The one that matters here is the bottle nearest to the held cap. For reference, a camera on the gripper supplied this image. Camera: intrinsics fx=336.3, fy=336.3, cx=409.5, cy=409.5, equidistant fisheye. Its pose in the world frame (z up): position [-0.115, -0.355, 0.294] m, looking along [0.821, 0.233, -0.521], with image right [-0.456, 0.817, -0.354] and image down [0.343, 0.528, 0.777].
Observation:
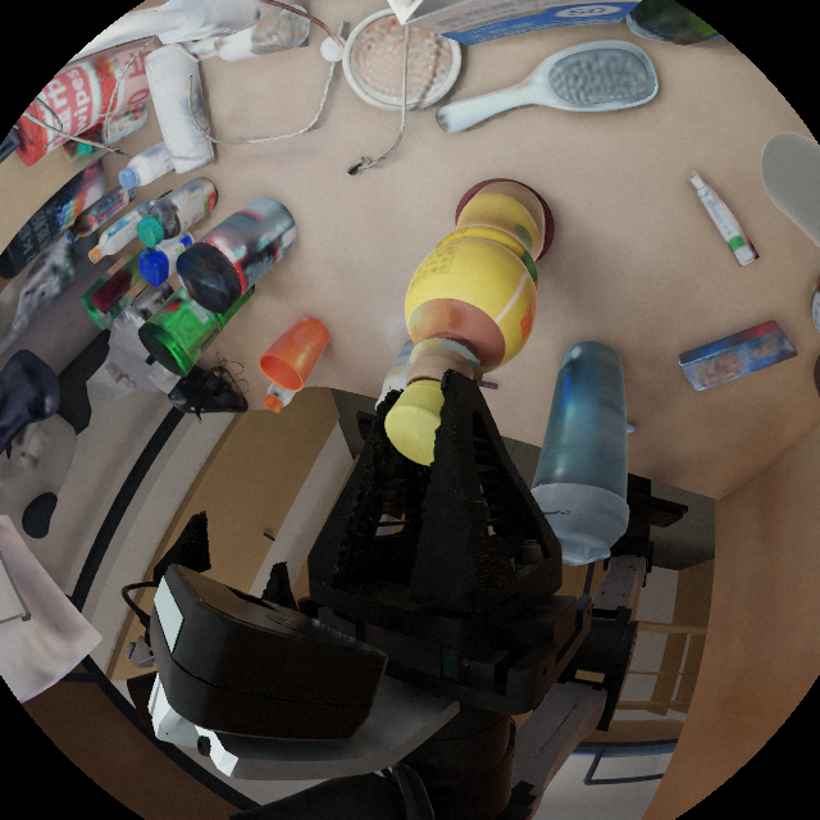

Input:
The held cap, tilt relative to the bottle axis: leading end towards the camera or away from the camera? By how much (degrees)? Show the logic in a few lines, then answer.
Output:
If it were straight, the held cap would be seen about 57° from end-on
It's seen about 47° from end-on
Its rear end leans 57 - 47 = 10° towards the camera, so its leading end points away from the camera
Answer: away, 10 degrees
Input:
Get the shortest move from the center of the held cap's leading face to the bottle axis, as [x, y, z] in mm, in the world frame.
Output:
[0.3, -3.5, 0.0]
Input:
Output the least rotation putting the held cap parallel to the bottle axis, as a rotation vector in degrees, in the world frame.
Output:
[-11, 7, 0]
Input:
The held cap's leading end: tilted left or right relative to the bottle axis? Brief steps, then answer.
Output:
Leading end at (436, 411)
10 mm back along its center line: (426, 427)
If it were straight, that would be at (428, 432)
The difference has a component of 3.6 px left
At about 2.63 px/mm, that's 3.6 / 2.63 = 1.4 mm
Its rear end leans asin(1.4 / 10) = 8° that way, so its leading end points right
Answer: right
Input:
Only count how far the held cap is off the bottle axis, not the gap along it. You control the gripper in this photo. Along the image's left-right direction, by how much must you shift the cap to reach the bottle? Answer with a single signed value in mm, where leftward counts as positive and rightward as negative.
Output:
+3.3 mm
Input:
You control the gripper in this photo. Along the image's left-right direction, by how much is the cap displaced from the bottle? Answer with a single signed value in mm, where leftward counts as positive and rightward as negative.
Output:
-3.3 mm
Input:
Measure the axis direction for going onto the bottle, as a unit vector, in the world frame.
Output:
[0.00, 0.00, -1.00]
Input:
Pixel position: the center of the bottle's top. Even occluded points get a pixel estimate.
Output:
(434, 395)
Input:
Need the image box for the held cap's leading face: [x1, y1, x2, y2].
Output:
[402, 379, 473, 440]
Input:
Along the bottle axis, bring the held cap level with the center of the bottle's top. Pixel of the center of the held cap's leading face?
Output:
(441, 400)
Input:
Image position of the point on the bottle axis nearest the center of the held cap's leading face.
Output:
(429, 407)
